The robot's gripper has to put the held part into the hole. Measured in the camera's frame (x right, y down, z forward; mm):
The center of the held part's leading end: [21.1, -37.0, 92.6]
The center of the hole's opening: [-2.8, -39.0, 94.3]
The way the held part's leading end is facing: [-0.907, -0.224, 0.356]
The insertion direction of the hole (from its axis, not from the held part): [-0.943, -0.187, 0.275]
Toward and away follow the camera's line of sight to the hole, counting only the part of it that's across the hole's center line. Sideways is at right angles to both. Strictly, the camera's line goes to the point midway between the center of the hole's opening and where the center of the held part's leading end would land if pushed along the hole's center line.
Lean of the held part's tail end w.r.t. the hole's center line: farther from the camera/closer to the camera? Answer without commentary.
closer

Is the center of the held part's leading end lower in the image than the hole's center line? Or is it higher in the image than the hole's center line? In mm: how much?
higher, 0.5 mm

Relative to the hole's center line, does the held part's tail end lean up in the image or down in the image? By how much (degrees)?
0 degrees

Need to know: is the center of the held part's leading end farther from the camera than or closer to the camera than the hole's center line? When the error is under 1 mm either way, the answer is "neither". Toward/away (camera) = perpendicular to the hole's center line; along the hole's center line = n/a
farther
